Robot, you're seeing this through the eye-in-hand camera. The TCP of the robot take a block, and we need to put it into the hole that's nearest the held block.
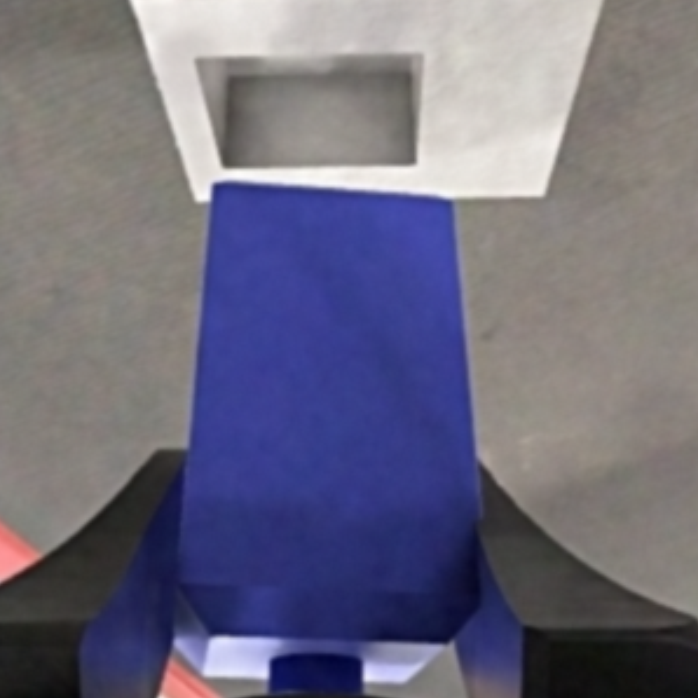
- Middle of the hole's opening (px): (314, 116)
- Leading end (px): (319, 242)
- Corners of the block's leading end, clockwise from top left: (215, 174), (450, 191), (405, 298), (206, 285)
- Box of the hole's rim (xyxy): [193, 52, 424, 169]
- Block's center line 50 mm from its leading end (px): (317, 496)
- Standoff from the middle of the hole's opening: 31.4 mm
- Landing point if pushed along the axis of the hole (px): (320, 112)
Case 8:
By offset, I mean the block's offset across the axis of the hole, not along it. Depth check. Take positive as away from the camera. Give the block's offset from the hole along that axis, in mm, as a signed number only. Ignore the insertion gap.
-1.5
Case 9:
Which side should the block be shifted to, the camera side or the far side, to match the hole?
The far side, 1.5 mm.
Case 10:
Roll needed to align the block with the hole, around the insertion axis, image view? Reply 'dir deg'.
ccw 10
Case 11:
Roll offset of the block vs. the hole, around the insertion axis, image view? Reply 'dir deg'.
cw 10
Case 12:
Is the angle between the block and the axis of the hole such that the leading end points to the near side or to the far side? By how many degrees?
Far side, 5°
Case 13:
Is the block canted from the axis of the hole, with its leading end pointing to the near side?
No
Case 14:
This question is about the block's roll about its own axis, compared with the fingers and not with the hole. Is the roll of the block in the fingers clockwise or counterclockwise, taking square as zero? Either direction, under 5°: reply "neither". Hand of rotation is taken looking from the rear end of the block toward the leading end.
Clockwise
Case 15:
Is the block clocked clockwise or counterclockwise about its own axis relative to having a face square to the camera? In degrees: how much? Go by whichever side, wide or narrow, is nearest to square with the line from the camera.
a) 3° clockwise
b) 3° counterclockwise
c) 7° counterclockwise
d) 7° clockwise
d
